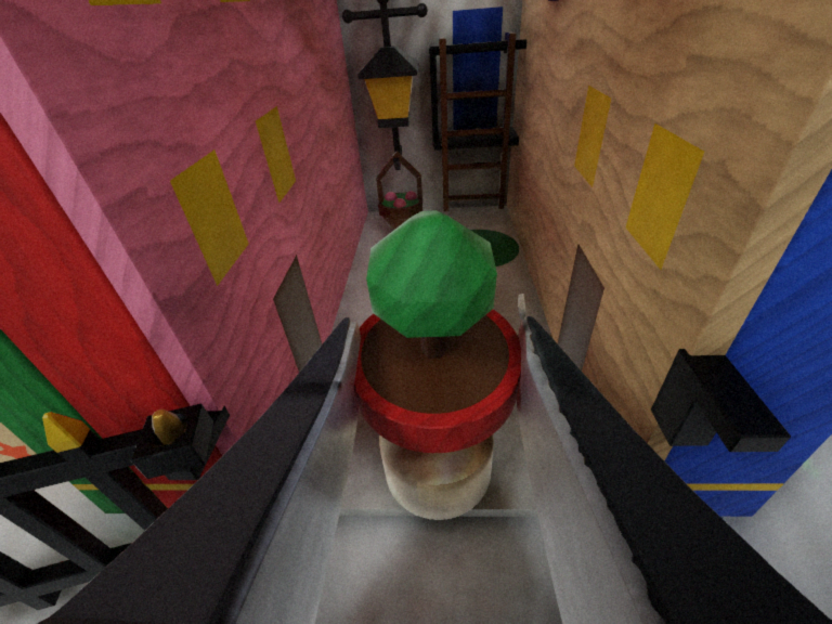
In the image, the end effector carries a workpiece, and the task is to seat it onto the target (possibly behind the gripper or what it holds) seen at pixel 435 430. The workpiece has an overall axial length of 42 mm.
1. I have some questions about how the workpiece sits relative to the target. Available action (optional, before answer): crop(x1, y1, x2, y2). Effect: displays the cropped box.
crop(220, 150, 670, 600)
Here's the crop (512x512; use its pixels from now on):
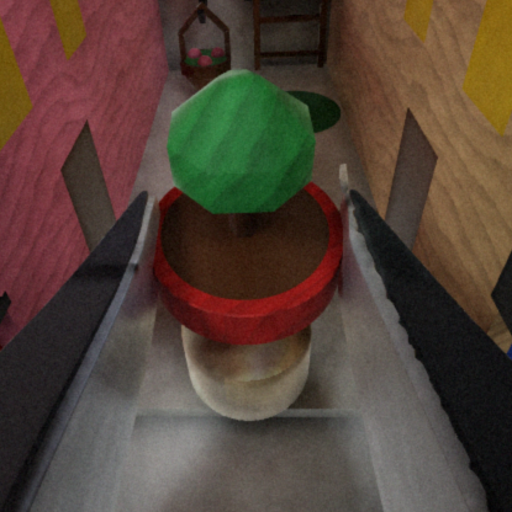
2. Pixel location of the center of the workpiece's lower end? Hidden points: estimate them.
[245, 258]
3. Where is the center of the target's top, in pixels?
[245, 319]
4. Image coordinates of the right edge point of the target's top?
[310, 316]
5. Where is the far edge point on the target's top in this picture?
[243, 270]
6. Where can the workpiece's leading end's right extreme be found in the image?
[337, 254]
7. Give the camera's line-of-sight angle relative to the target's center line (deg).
35
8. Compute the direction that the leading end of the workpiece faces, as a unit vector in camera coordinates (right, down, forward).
[0.06, 0.72, 0.69]
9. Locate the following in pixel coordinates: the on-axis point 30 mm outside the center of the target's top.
[240, 223]
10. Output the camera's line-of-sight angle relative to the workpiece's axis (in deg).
37
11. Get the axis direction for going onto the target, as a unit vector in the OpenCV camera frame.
[0.07, 0.78, 0.62]
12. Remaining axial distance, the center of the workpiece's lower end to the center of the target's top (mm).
18.5 mm
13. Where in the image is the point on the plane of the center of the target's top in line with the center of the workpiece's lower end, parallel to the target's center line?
[248, 313]
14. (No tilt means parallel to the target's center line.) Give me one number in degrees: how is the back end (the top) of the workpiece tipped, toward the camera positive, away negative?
+6°
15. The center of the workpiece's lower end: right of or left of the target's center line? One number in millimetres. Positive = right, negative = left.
0.6
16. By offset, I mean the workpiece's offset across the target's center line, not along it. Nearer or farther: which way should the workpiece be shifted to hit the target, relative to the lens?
Nearer
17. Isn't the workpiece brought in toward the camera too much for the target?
No
